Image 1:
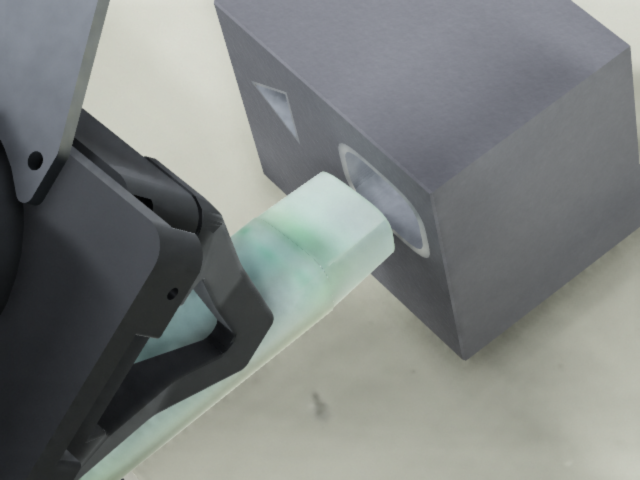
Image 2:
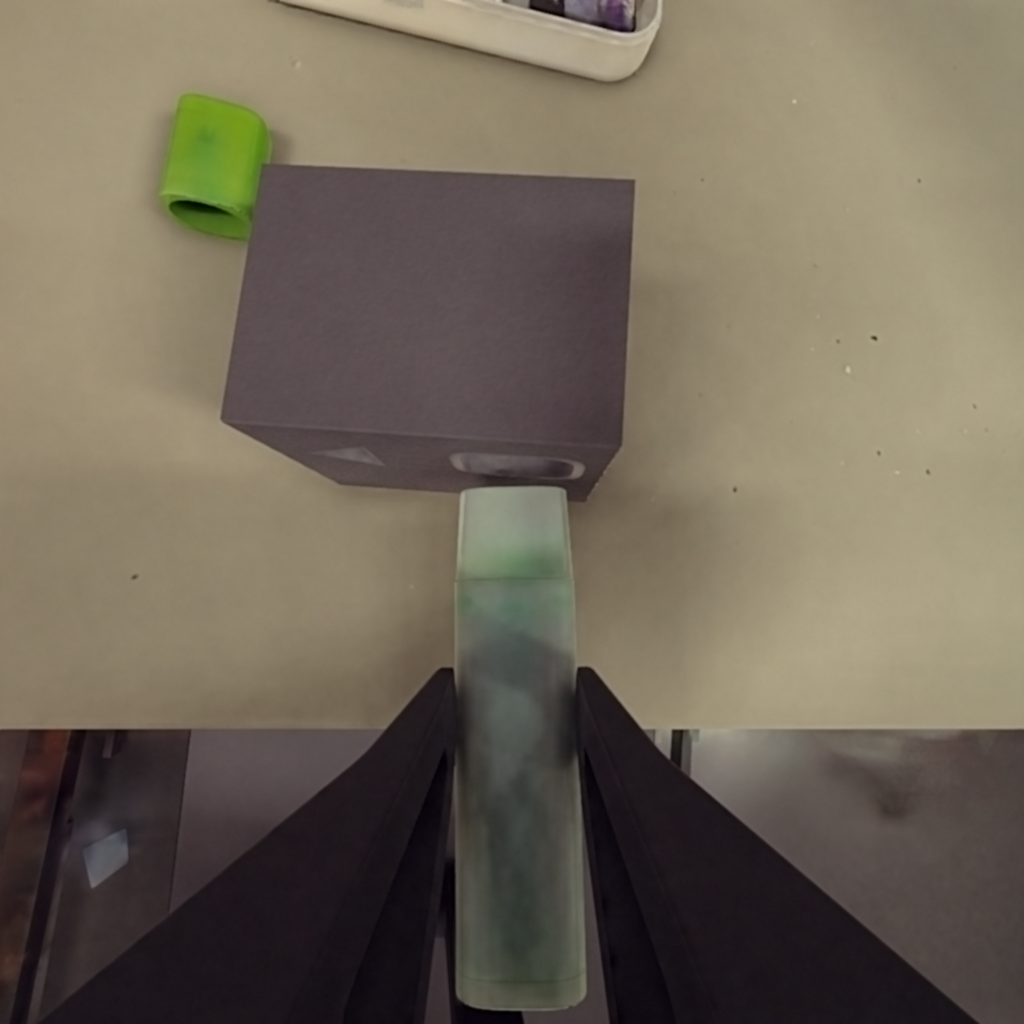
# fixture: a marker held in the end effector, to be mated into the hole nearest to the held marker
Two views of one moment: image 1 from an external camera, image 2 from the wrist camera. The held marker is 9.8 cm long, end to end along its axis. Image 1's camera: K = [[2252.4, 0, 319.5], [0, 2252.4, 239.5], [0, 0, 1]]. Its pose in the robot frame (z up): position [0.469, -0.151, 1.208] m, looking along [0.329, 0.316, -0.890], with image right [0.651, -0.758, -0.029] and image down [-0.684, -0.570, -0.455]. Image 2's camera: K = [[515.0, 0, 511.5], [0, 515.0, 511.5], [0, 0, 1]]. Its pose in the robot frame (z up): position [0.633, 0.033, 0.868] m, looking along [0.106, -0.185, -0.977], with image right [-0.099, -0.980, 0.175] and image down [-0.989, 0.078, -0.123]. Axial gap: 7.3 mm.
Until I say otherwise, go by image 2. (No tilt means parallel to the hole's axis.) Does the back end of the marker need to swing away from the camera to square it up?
Yes
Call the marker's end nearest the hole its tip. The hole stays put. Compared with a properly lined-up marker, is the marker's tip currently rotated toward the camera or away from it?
The tip is rotated 4° away from the camera.
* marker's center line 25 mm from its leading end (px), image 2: (515, 603)
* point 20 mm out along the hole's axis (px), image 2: (510, 549)
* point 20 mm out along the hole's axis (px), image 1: (316, 249)
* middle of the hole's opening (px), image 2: (517, 467)
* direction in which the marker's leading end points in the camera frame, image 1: [0.72, -0.58, 0.37]
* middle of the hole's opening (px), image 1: (383, 200)
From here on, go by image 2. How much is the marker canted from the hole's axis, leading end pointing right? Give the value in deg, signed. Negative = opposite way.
-5
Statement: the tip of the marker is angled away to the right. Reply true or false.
false
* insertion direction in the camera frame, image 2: [0.08, -0.99, 0.14]
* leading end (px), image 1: (357, 212)
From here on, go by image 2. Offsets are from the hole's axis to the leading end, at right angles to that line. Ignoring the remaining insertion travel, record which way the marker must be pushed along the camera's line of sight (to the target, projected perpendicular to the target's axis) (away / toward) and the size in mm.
Away, 2.2 mm
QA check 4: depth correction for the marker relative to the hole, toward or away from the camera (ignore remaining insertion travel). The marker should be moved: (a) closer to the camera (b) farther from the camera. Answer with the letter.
b
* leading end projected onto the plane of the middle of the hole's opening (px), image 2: (515, 464)
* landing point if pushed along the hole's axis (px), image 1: (381, 194)
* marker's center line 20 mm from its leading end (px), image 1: (293, 263)
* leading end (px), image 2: (513, 495)
